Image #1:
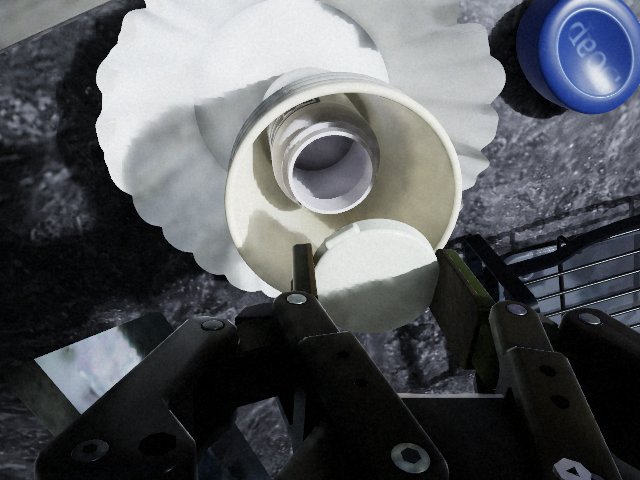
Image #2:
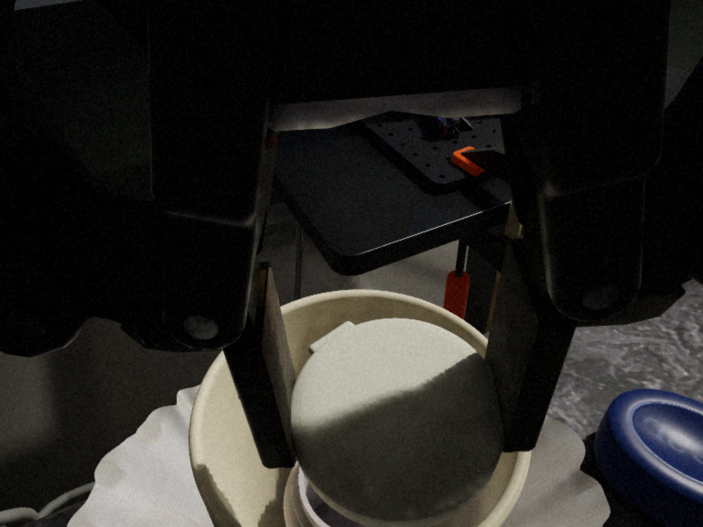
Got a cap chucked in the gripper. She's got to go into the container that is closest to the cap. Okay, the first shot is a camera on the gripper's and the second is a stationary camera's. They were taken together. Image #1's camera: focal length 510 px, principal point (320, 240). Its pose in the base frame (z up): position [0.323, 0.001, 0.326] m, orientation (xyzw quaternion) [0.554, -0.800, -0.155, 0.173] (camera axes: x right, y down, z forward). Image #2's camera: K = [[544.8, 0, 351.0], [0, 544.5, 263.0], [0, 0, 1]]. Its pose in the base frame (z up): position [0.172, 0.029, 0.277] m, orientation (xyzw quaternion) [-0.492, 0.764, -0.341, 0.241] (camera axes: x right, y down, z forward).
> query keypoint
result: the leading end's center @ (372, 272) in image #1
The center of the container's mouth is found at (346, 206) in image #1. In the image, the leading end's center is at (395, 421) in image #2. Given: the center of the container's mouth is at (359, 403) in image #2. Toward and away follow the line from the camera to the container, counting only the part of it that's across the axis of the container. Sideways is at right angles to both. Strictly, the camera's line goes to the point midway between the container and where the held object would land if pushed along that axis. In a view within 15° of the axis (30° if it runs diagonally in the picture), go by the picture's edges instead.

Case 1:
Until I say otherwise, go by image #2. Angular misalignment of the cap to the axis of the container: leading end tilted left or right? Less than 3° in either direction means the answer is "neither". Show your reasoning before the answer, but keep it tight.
Leading end at (395, 421)
10 mm back along its center line: (395, 398)
If it were straight, that would be at (396, 392)
The difference has a component of 1.8 px left
At about 5.08 px/mm, that's 1.8 / 5.08 = 0.4 mm
Its rear end leans asin(0.4 / 10) = 2° that way, so its leading end points right
=> neither

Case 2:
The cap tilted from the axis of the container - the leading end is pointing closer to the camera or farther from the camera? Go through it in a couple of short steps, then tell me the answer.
If it were straight, the cap would be seen about 33° from end-on
It's seen about 26° from end-on
Its rear end leans 33 - 26 = 7° closer to the camera, so its leading end points farther from the camera
=> Farther

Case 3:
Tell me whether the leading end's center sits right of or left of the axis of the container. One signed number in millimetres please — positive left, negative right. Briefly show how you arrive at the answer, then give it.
Leading end at (395, 421), container at (359, 403)
Gap along the axis ≈ 17.8 mm
Pushed straight in, it lands at (394, 465)
Its miss has a component of 34.5 px right
Scale that way ≈ 4.12 px/mm
Offset = 34.5 / 4.12 = 8.4 mm
=> -8.4

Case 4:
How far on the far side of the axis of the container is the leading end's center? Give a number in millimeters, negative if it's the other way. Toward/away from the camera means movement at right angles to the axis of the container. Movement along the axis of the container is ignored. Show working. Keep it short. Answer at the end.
Image #2: leading end at (395, 421), container at (359, 403)
Image #1: leading end at (372, 272), container at (346, 206)
Let g be the gap along the axis, d the offset away from image #2's camera, and s the offset to the right in image #2
s ≈ 8.4 mm
In image #2 it looks -3.9 mm out along the axis: 0.57 g + 0.82 d - 0.04 s = -3.9
In image #1 it looks 24.3 mm out along the axis: 0.41 g - 0.81 d + 0.42 s = 24.3
Solving: g = 17.7 mm, d = -16.7 mm
=> -16.7

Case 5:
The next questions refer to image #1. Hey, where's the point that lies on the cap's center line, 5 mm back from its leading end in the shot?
(374, 281)

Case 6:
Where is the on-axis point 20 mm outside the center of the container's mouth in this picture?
(356, 229)

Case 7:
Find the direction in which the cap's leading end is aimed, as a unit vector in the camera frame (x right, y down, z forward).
[-0.06, -0.55, 0.83]

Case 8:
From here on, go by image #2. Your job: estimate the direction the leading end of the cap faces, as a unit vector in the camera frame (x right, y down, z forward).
[0.07, 0.67, 0.74]

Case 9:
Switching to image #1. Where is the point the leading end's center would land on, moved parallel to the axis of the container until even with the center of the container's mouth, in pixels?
(363, 248)

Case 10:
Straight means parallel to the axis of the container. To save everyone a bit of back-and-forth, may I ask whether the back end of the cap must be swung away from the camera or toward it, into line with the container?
Toward

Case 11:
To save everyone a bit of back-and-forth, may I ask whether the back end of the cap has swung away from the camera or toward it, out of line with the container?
Away
